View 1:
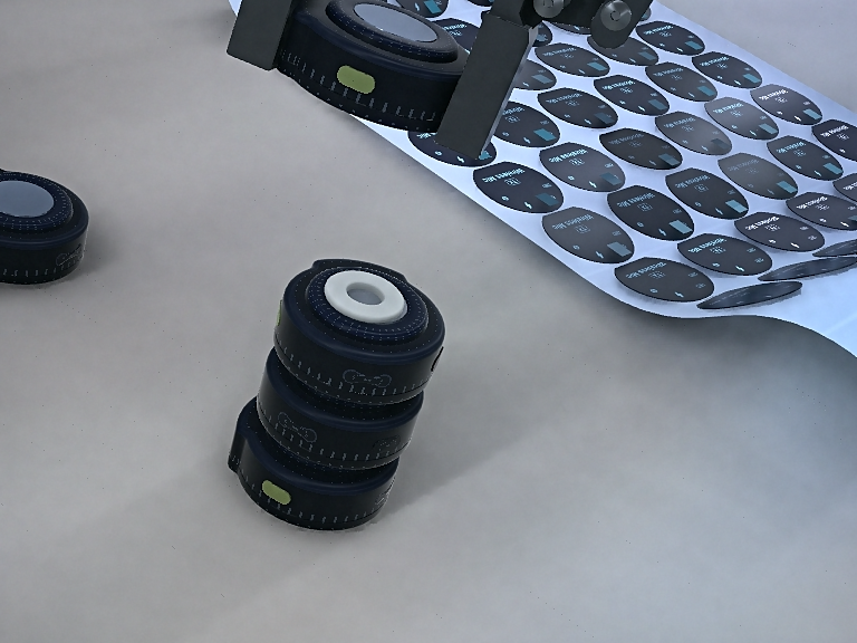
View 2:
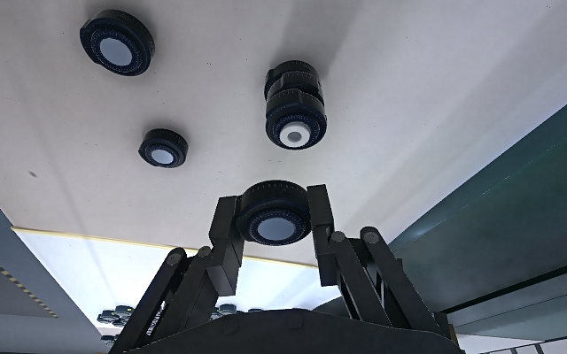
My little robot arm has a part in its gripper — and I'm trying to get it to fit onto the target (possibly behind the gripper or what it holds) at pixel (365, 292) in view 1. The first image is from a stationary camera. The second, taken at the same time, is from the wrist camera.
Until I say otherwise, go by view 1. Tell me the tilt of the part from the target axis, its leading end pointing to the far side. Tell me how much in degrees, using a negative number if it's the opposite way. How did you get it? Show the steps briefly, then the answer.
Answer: Leading end at (365, 90)
10 mm back along its center line: (385, 32)
If it were straight, that would be at (380, 33)
The difference has a component of 3.0 px to the far side
At about 2.46 px/mm, that's 3.0 / 2.46 = 1.2 mm
Its rear end leans asin(1.2 / 10) = 7° that way, so its leading end points to the near side
=> -7
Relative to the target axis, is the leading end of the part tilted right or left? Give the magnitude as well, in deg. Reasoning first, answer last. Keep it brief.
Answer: Leading end at (365, 90)
10 mm back along its center line: (385, 32)
If it were straight, that would be at (380, 33)
The difference has a component of 4.4 px right
At about 6.37 px/mm, that's 4.4 / 6.37 = 0.7 mm
Its rear end leans asin(0.7 / 10) = 4° that way, so its leading end points left
=> 4° left
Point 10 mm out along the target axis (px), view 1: (379, 244)
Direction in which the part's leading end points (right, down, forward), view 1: [-0.34, 0.84, 0.42]
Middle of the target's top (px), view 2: (294, 137)
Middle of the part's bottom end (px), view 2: (273, 205)
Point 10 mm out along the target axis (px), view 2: (294, 152)
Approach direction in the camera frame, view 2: [0.01, -0.79, 0.62]
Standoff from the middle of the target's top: 36.6 mm
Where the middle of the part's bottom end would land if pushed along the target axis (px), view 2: (275, 140)
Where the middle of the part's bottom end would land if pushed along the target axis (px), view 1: (315, 276)
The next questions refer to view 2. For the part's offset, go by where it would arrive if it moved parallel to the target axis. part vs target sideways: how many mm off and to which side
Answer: 8.9 mm, left
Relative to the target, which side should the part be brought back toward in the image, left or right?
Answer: Right
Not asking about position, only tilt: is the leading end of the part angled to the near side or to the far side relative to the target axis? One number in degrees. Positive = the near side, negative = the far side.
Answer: -8
